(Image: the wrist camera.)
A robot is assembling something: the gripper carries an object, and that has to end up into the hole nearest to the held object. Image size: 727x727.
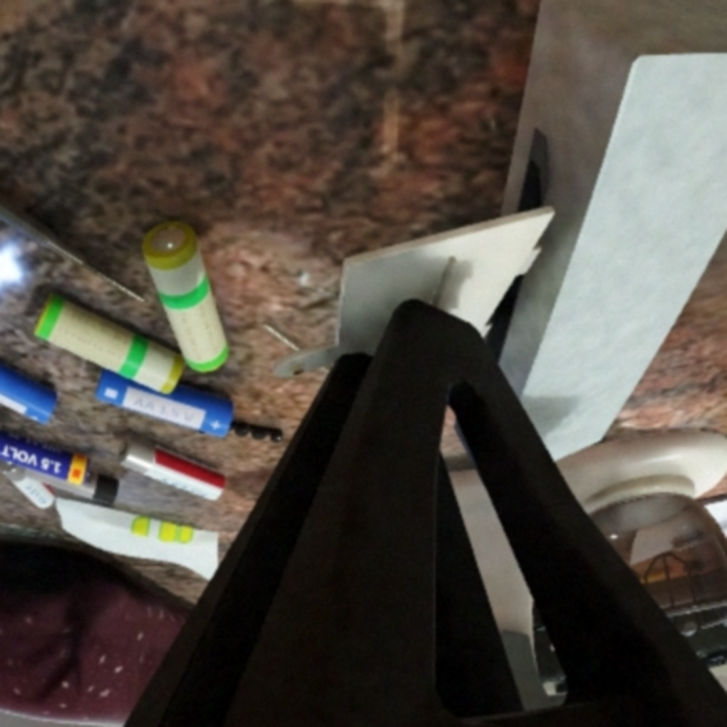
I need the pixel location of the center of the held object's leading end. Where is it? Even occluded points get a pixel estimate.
(507, 298)
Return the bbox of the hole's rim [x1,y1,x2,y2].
[480, 160, 540, 381]
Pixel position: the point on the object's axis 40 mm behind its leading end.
(296, 364)
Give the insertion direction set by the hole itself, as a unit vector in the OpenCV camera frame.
[0.92, -0.27, 0.28]
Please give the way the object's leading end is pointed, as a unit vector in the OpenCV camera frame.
[0.91, -0.28, 0.30]
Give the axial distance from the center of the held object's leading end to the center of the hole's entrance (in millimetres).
1.5 mm
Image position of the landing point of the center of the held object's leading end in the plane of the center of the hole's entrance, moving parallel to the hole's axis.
(514, 296)
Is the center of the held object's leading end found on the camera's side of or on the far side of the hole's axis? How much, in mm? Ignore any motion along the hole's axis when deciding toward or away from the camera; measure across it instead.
Camera's side, 2.6 mm
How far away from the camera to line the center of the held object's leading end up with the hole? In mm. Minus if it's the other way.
2.6
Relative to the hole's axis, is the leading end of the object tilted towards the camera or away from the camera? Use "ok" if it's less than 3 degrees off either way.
ok
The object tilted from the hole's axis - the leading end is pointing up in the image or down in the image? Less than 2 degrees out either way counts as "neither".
neither
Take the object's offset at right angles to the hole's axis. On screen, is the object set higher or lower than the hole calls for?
lower
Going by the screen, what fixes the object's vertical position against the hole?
Bring it higher
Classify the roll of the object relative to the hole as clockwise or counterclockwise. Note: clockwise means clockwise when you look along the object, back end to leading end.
Clockwise
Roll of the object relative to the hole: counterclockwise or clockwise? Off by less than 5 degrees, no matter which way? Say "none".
Clockwise
